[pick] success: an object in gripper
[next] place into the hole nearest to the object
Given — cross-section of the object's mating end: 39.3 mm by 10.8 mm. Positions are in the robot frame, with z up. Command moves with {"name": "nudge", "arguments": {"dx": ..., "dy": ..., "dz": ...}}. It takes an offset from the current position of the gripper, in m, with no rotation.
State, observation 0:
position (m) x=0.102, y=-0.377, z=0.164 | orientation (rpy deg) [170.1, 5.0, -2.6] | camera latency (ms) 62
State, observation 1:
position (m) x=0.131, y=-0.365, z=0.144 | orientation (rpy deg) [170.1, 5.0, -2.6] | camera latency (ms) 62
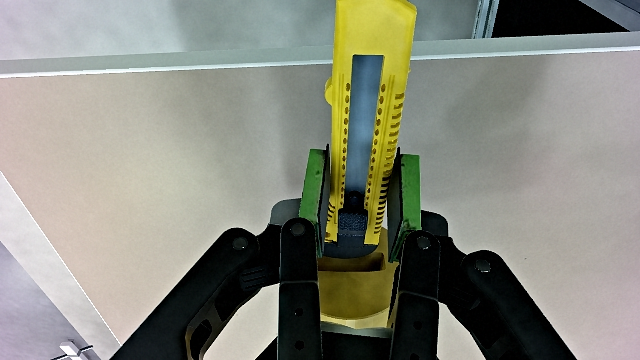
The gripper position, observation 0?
x=0.102, y=-0.377, z=0.164

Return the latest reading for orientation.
[170.1, 5.0, -2.6]
